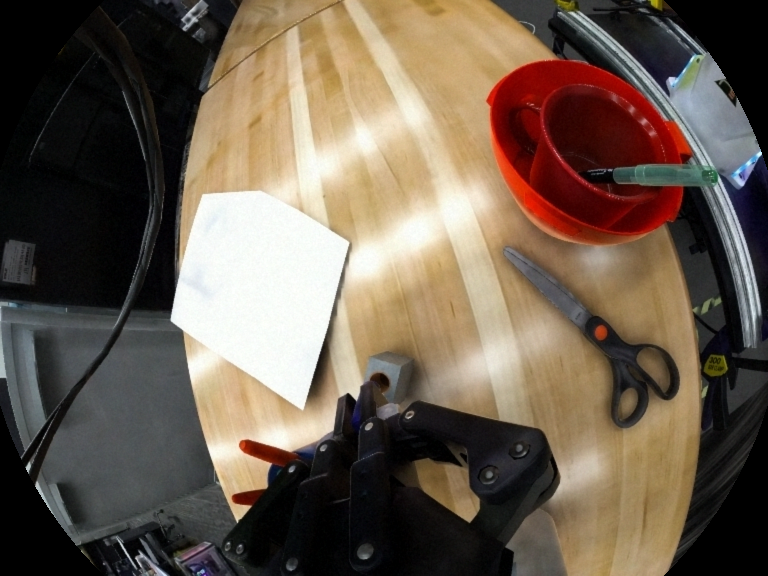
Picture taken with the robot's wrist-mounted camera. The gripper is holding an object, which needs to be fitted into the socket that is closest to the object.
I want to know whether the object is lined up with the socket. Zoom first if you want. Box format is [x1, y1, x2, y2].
[320, 340, 420, 440]
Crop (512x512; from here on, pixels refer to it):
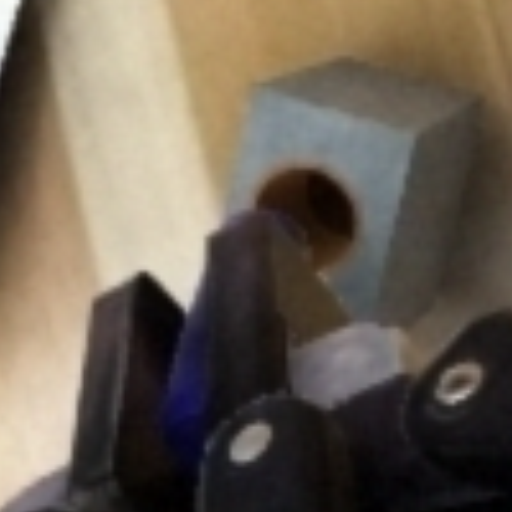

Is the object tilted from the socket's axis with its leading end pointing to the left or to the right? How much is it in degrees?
Hard to tell from this view: somewhere between 23° left and 10° right. I'd look again from closer, or from another side.

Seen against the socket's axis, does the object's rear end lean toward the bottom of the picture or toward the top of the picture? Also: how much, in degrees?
Unclear from this view: somewhere between 3° down and 36° down. A closer look or another angle would help.

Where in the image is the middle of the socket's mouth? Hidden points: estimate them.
x=304, y=220

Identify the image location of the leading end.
x=260, y=250

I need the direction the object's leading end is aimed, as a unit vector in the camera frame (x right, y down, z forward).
[0.06, -0.08, 0.99]

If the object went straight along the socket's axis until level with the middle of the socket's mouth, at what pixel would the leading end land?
x=305, y=224

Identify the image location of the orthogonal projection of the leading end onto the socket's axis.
x=259, y=246
